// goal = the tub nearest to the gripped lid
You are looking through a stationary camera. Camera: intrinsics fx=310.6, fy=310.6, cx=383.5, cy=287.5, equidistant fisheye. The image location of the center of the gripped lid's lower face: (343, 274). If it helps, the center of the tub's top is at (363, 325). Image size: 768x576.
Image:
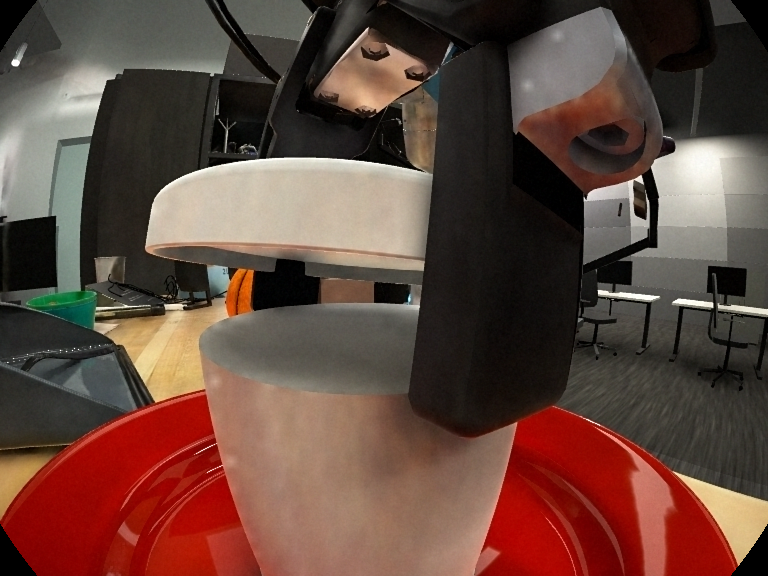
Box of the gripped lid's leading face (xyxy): [144, 244, 544, 290]
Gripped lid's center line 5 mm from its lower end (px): (346, 251)
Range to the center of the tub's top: 7.2 cm
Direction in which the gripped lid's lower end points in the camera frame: [-0.09, 1.00, -0.02]

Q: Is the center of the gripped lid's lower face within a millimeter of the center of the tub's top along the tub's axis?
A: No
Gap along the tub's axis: 12 mm
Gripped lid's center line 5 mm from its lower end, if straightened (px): (344, 250)
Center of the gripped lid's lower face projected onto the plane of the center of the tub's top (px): (343, 330)

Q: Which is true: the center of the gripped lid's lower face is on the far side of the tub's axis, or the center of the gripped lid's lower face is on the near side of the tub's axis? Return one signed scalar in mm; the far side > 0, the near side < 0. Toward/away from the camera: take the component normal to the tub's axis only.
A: -4

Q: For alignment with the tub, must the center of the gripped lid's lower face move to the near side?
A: No

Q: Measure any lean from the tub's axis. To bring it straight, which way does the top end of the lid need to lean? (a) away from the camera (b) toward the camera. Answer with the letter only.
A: b

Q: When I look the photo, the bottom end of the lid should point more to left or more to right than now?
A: right
